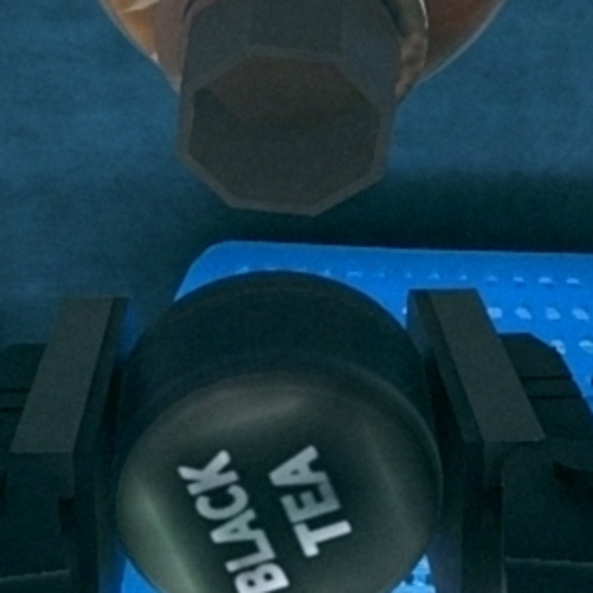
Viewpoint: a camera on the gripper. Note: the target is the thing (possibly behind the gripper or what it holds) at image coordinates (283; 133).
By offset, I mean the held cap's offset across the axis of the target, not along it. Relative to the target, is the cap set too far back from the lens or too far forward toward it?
Too far back from the lens, 9 mm.

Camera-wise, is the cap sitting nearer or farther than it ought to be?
farther

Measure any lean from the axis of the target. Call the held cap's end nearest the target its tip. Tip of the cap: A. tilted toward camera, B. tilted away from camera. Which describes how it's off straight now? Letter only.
B

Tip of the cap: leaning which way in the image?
Left

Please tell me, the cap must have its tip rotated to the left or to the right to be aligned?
To the right.

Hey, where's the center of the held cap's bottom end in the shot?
(273, 404)

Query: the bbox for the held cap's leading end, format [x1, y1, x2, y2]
[117, 267, 428, 529]

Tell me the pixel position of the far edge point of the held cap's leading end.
(267, 529)

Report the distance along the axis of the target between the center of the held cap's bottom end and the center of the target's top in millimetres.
30 mm

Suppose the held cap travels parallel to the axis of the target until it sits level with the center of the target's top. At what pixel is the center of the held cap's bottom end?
(287, 198)
